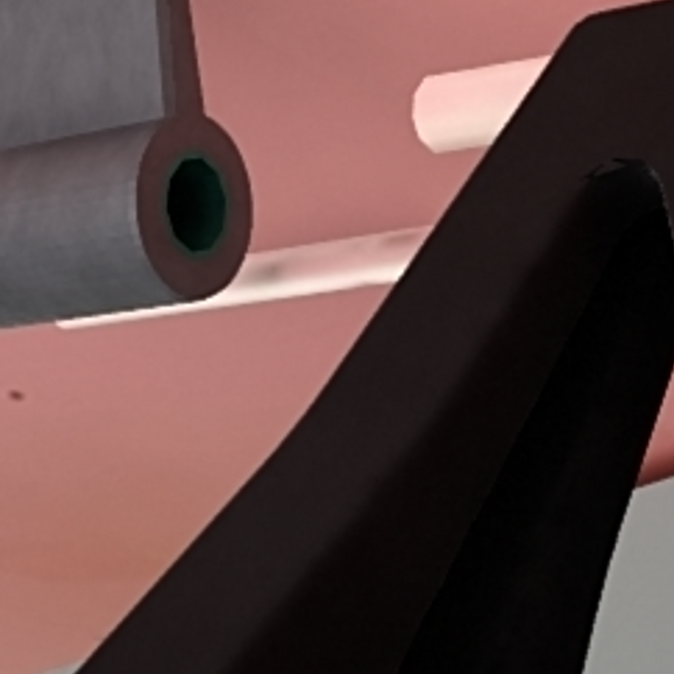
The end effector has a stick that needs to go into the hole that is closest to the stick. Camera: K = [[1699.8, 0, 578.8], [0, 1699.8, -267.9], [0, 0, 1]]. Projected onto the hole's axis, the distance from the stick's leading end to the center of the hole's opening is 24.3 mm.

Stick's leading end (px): (431, 115)
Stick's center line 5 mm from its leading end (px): (488, 105)
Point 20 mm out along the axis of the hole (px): (405, 169)
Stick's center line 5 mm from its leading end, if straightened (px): (489, 104)
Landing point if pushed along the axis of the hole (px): (173, 162)
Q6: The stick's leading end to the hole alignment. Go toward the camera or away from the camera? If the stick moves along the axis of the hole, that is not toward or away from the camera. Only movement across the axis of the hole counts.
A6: Away
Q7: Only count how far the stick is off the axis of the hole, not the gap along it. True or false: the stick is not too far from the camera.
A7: True
